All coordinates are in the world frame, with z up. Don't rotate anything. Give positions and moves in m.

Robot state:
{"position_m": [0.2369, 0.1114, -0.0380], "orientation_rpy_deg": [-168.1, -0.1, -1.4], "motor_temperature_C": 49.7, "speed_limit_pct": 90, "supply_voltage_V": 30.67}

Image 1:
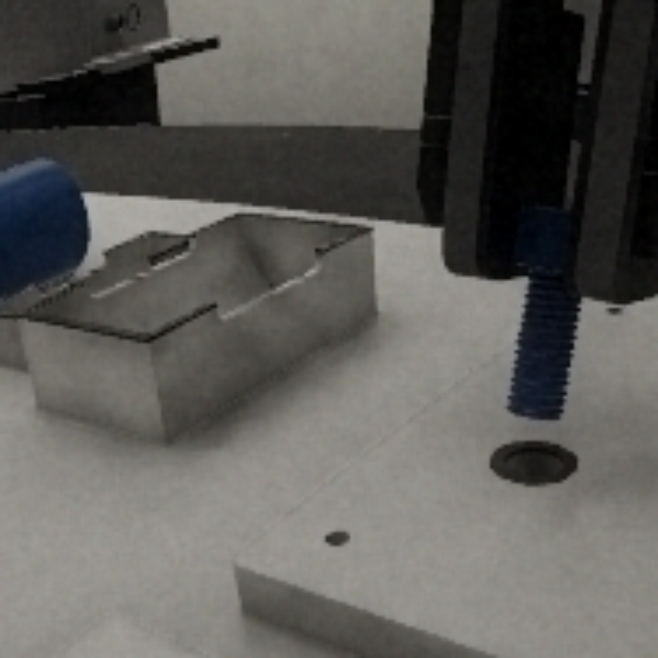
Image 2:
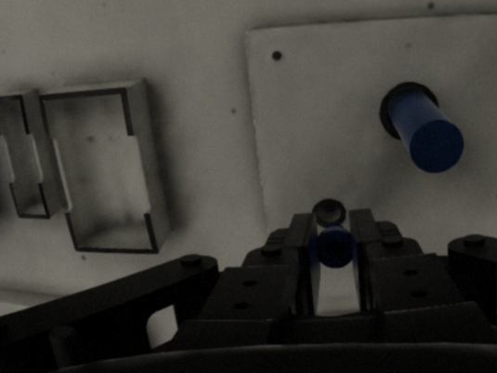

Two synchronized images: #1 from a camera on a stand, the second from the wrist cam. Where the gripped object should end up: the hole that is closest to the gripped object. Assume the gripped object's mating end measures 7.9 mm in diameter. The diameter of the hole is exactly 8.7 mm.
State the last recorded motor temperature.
49.7 C

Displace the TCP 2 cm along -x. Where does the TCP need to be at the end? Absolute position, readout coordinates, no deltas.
[0.2169, 0.1114, -0.0380]

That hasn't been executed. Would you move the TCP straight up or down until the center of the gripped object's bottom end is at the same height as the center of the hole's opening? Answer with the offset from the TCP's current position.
[0.0000, 0.0000, -0.0098]
